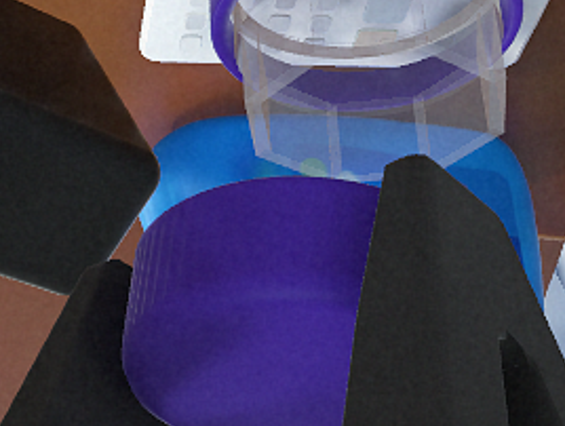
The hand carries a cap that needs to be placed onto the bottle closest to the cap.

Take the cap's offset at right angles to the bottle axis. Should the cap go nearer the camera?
Yes
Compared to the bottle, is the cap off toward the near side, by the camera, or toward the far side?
Toward the far side, 5.6 mm.
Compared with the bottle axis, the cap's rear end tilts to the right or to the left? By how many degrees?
4.3 deg left
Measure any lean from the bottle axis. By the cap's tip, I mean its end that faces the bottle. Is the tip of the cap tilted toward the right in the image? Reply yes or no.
yes
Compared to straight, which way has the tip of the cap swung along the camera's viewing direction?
Away from the camera
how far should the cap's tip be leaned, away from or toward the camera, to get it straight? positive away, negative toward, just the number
-5.4°
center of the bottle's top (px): [377, 118]
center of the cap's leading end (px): [301, 269]
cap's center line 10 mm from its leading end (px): [299, 373]
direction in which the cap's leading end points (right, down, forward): [0.04, -0.75, 0.66]
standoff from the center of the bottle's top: 11.4 mm
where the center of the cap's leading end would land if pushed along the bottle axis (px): [293, 156]
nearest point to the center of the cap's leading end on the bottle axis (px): [390, 233]
